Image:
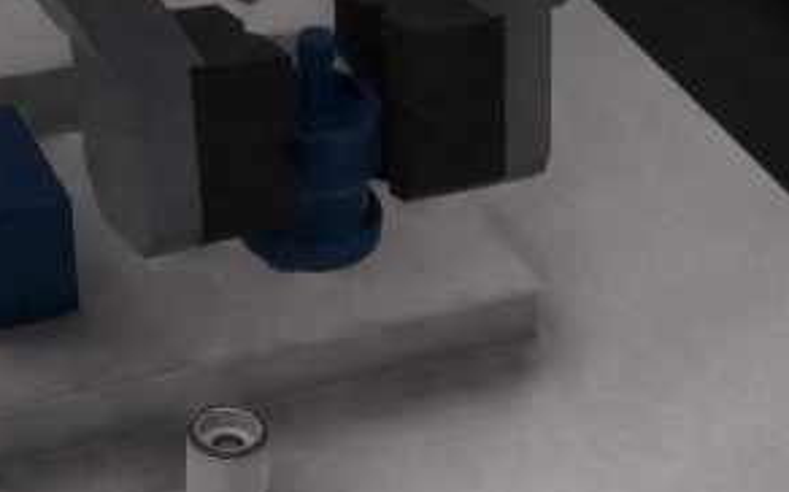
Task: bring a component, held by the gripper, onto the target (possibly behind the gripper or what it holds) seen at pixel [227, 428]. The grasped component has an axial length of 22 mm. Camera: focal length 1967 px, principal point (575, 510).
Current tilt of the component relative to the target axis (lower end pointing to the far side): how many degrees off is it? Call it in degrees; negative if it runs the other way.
0.0
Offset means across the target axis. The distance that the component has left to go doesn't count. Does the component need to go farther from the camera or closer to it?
Closer to the camera, by 6 mm.
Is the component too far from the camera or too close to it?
Too far from the camera, by 6 mm.
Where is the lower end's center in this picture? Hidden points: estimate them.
(309, 232)
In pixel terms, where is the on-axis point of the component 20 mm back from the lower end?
(317, 55)
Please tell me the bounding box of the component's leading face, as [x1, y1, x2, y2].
[237, 191, 380, 275]
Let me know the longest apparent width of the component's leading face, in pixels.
144 px
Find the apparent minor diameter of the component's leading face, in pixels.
83 px
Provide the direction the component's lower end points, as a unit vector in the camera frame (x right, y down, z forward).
[-0.13, 0.73, 0.67]
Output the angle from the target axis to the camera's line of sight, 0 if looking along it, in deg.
49.1 deg
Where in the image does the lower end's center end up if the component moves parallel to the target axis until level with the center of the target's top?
(301, 392)
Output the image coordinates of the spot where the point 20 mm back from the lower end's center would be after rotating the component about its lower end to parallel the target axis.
(317, 55)
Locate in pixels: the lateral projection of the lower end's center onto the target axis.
(230, 266)
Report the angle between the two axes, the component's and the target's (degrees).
0.0 deg
